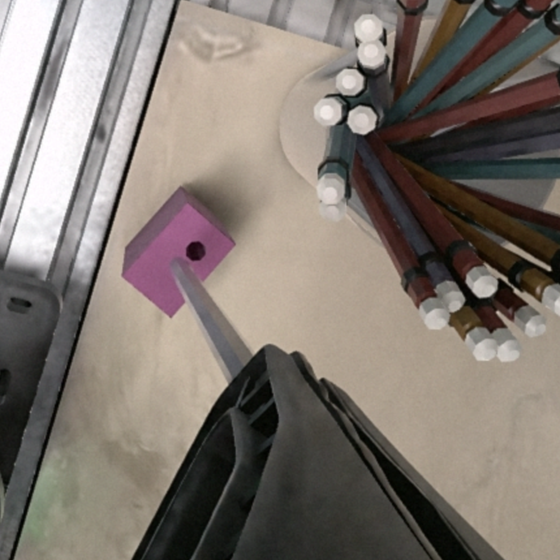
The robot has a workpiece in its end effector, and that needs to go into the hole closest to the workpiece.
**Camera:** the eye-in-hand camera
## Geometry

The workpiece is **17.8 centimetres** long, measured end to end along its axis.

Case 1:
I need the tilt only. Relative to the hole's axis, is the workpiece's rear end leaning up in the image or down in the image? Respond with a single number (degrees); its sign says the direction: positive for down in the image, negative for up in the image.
-5
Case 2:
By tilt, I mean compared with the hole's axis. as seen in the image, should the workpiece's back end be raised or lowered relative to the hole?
it should be lowered.
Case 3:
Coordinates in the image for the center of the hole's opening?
(195, 251)
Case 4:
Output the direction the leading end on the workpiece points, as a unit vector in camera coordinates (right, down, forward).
[-0.19, 0.05, 0.98]
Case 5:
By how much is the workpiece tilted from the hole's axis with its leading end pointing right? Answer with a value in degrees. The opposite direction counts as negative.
-2
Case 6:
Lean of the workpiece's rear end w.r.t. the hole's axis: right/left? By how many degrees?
2° right
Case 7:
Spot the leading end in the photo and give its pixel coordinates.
(178, 265)
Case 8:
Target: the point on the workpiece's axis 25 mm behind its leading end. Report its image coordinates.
(184, 276)
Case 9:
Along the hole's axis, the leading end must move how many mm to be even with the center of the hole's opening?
Can't tell exactly when looking along the axis: probably 0 to 24 mm. A side view would settle it.
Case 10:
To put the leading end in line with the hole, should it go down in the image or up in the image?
up
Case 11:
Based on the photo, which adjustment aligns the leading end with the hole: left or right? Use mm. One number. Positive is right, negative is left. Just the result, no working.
8
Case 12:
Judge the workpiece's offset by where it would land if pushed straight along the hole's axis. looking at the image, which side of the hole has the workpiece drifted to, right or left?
left
